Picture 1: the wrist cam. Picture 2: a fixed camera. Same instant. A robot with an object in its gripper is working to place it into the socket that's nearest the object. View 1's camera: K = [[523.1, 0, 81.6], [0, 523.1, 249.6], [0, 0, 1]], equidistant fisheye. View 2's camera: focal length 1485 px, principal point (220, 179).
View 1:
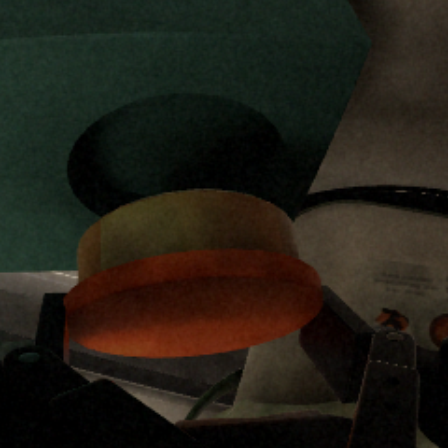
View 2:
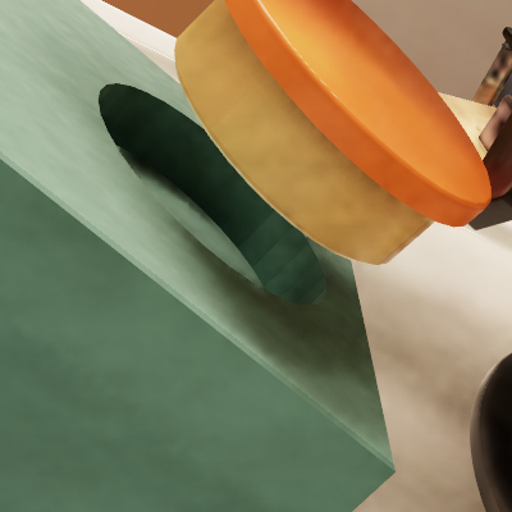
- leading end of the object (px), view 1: (185, 243)
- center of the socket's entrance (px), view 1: (177, 173)
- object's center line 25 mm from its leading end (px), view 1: (193, 318)
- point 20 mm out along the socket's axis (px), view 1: (183, 226)
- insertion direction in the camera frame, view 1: [0.01, -0.87, 0.49]
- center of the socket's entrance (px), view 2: (215, 191)
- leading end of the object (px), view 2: (282, 150)
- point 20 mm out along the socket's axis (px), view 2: (273, 130)
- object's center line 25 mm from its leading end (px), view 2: (362, 75)
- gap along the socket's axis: 20.2 mm
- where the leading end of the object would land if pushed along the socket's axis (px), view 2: (221, 212)
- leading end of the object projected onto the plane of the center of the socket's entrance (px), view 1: (180, 191)
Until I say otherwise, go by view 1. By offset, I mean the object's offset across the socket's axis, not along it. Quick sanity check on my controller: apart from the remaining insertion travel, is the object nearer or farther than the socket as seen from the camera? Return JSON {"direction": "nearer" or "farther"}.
{"direction": "farther"}
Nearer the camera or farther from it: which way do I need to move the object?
Nearer the camera.
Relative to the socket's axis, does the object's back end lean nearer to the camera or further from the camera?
further
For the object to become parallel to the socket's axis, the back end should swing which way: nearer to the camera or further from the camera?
nearer
